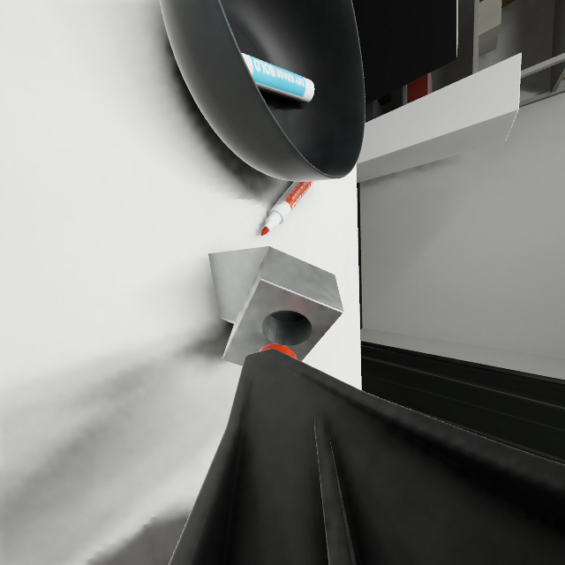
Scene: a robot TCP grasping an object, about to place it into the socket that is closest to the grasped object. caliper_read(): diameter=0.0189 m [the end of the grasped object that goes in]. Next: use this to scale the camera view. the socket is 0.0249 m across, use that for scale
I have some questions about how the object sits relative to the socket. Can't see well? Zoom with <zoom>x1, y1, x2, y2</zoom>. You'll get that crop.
<zoom>240, 280, 350, 390</zoom>
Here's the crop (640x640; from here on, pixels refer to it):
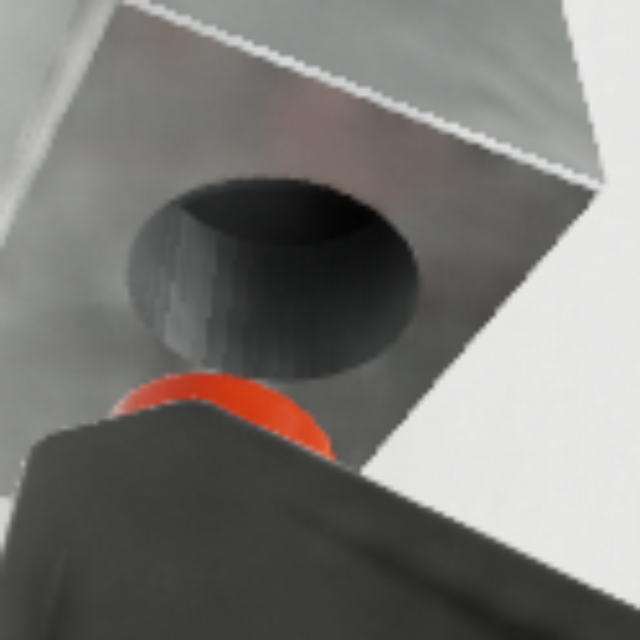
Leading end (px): (220, 452)
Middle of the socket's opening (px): (271, 286)
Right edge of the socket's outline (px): (419, 299)
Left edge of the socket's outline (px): (125, 272)
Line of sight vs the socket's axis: 47°
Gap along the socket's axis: 17.8 mm
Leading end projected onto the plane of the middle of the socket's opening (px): (238, 273)
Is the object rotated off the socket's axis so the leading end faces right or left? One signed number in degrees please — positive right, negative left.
6
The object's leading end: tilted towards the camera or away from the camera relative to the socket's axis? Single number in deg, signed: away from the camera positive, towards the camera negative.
3
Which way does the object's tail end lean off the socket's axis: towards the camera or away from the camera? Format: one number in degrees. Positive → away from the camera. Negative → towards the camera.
-3
